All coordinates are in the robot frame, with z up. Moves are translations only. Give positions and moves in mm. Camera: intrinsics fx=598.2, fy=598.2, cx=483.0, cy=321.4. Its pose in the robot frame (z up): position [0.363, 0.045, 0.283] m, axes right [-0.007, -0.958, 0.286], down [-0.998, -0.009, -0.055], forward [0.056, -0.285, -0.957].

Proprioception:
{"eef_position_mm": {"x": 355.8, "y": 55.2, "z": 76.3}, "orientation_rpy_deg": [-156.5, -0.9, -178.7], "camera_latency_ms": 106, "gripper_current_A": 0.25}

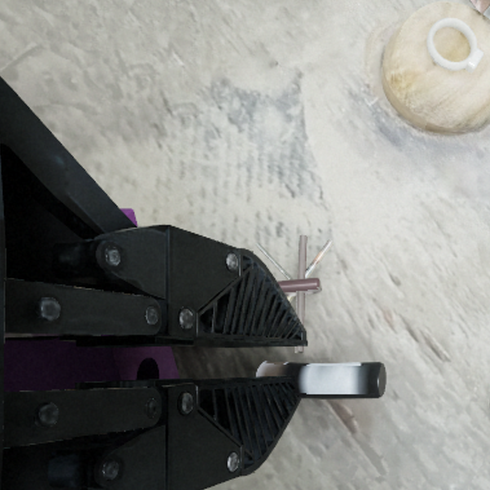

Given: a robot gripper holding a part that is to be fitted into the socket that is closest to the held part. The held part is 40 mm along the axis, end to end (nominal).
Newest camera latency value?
106 ms
